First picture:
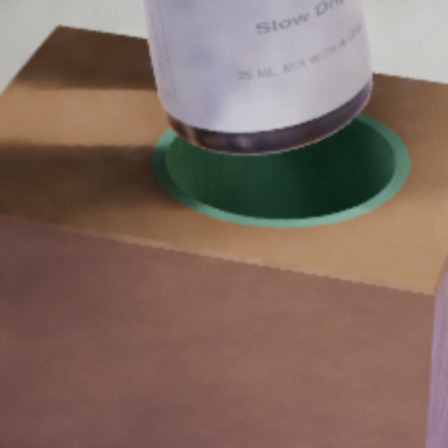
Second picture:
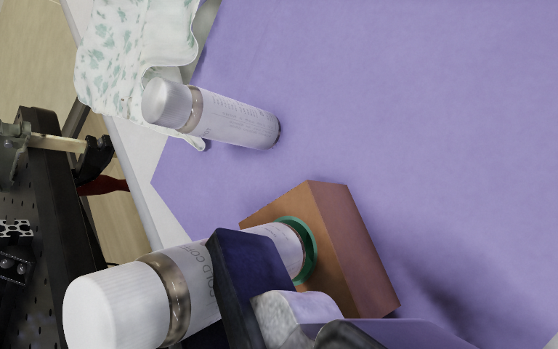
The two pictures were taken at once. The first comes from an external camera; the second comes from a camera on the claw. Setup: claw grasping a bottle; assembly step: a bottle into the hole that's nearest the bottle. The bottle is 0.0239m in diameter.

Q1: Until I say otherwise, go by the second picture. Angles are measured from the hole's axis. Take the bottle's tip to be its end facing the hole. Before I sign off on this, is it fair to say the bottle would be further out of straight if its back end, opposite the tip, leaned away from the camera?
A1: No
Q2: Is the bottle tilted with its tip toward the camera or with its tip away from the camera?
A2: It's tilted 5° with its tip away from the camera.
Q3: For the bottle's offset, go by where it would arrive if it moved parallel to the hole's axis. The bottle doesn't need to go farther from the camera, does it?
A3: Yes, it does.
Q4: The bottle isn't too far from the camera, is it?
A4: No, it isn't.
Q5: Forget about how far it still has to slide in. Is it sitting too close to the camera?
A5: Yes
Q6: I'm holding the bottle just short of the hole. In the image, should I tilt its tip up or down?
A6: Down
